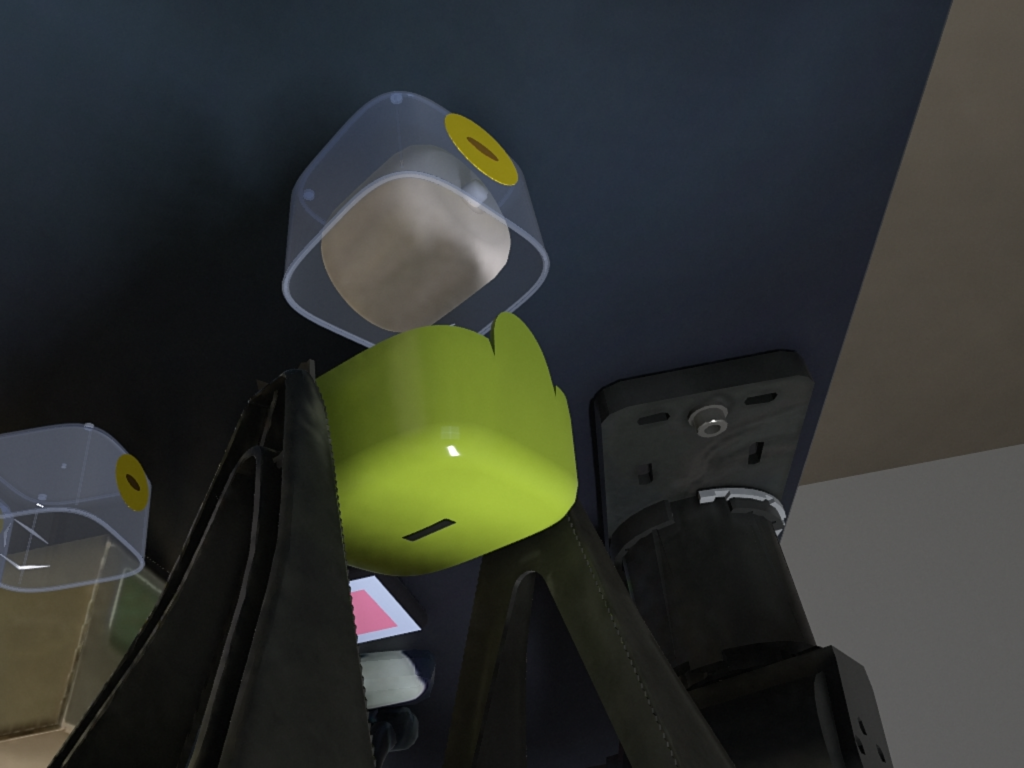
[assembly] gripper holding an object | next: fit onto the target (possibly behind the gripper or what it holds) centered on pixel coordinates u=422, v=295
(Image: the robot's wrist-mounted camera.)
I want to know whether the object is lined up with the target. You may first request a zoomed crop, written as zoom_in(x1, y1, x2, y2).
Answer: zoom_in(210, 100, 650, 540)
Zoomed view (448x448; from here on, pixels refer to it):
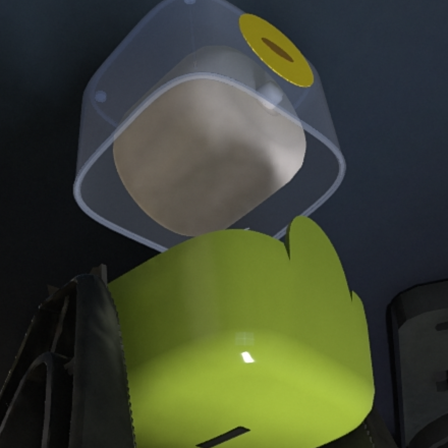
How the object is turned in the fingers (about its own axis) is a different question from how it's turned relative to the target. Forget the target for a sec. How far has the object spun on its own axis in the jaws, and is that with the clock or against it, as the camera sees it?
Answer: 10 degrees with the clock
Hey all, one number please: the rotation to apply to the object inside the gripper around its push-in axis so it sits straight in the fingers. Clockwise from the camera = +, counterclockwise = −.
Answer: -10°
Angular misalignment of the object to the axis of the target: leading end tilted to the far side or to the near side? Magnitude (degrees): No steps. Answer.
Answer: near side, 4°
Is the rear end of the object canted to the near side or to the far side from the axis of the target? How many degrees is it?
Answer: far side, 4°
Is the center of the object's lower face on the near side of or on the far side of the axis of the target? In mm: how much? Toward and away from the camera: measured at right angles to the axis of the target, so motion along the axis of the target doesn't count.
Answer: near side, 6.6 mm
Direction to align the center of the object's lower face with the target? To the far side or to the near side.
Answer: far side
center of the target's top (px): (216, 198)
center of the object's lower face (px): (208, 277)
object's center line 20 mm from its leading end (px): (217, 377)
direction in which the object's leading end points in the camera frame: [-0.14, -0.83, 0.54]
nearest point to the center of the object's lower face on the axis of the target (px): (226, 297)
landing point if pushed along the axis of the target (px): (199, 176)
